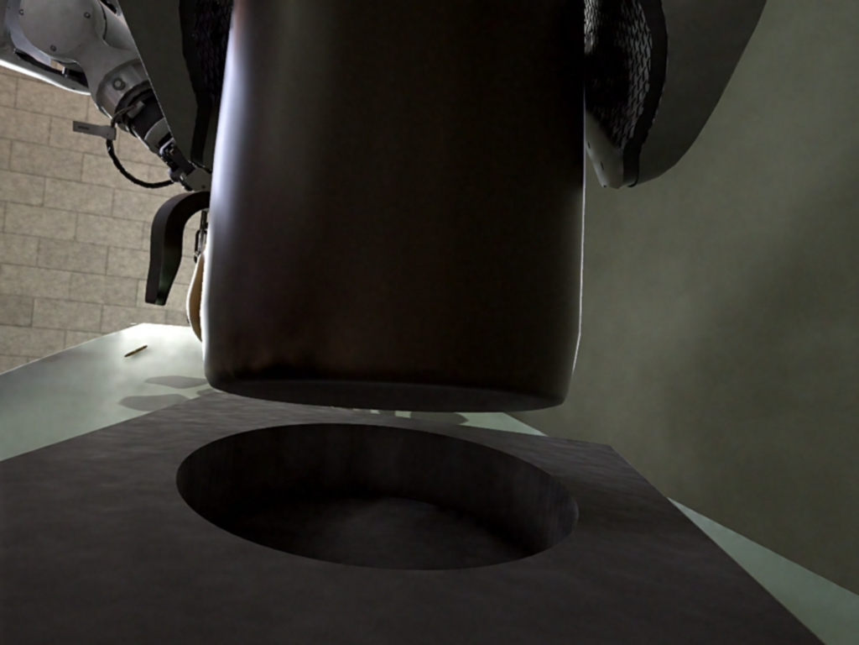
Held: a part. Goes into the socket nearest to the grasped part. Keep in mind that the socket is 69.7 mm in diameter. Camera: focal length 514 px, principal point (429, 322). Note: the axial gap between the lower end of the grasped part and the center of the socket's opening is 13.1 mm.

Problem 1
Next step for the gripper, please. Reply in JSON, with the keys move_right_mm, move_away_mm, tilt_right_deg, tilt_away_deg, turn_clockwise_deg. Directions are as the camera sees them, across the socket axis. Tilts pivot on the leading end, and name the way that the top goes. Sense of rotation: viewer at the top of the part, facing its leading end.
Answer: {"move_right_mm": 0.4, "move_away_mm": -0.1, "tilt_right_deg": 3, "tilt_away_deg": -15, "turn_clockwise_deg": 0}
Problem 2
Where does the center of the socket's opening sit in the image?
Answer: (384, 471)
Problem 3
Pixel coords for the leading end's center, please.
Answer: (390, 401)
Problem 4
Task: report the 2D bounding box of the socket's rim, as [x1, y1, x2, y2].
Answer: [175, 423, 577, 569]
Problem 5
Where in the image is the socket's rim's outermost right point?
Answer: (567, 490)
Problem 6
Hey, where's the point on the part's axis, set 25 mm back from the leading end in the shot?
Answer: (397, 272)
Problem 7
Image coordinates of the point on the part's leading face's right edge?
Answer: (557, 409)
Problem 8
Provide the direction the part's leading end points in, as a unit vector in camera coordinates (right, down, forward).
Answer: [-0.04, 0.97, -0.23]
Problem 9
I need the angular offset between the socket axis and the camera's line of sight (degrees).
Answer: 71.7
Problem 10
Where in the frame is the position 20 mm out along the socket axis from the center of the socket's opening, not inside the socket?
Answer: (397, 364)
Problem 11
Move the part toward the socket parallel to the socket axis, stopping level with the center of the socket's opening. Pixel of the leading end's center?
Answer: (382, 471)
